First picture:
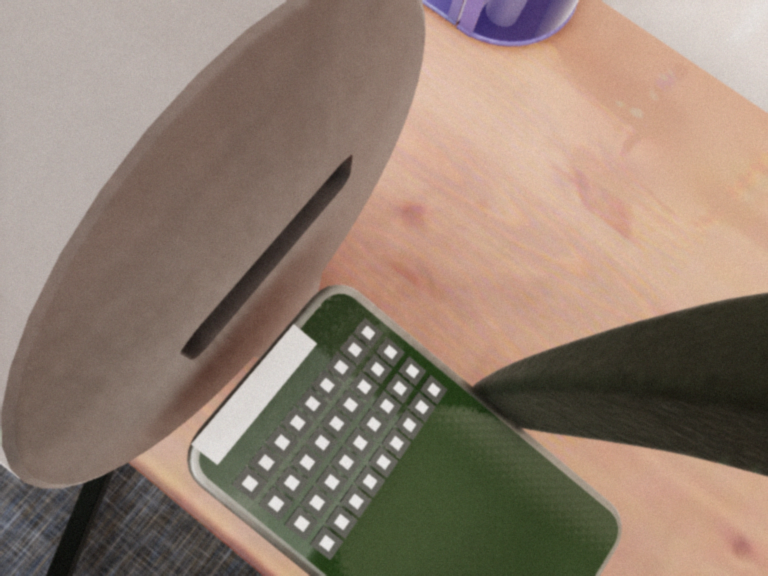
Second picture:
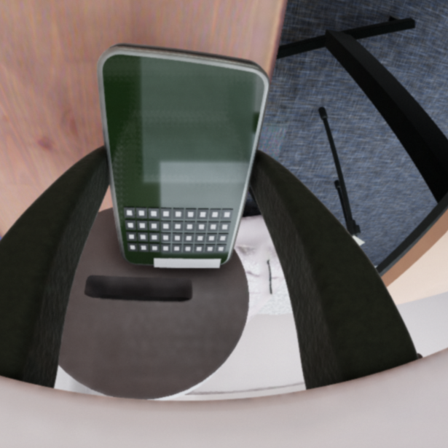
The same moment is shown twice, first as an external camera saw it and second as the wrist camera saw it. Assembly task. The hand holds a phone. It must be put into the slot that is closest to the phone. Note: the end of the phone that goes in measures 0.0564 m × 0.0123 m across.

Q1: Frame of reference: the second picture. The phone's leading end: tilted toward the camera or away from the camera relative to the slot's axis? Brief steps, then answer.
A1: If it were straight, the phone would be seen about 28° from end-on
It's seen about 41° from end-on
Its tail end leans 41 - 28 = 13° away from the camera, so its leading end points toward the camera
Answer: toward
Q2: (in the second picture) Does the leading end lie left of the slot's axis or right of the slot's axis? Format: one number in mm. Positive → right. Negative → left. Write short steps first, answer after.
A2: Leading end at (177, 260), slot at (137, 288)
Gap along the axis ≈ 9.3 mm
Pushed straight in, it lands at (177, 268)
Its miss has a component of 42.9 px right
Scale that way ≈ 1.87 px/mm
Offset = 42.9 / 1.87 = 22.9 mm
Answer: 22.9
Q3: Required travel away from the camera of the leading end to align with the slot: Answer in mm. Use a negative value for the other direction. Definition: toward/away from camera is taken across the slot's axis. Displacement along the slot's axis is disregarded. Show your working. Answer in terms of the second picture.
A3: The second picture: leading end at (177, 260), slot at (137, 288)
The first picture: leading end at (255, 361), slot at (275, 253)
Let g be the gap along the axis, d the offset away from the second picture's camera, and s the offset to the right in the second picture
s ≈ 22.9 mm
In the second picture it looks 7.6 mm out along the axis: 0.4 g + 0.9 d - 0.16 s = 7.6
In the first picture it looks 11.0 mm out along the axis: 0.96 g + 0.28 d - 0.01 s = 11.0
Solving: g = 9.2 mm, d = 8.4 mm
Answer: -8.4
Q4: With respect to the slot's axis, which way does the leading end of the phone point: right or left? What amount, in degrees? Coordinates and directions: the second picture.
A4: left, 4°
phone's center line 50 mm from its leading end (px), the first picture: (414, 485)
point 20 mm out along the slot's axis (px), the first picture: (348, 305)
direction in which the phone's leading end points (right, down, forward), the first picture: [-0.75, -0.64, -0.15]
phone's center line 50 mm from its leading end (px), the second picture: (178, 181)
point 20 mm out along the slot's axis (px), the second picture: (132, 272)
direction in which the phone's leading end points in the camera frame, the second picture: [-0.02, 0.85, 0.53]
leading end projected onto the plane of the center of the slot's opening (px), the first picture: (224, 338)
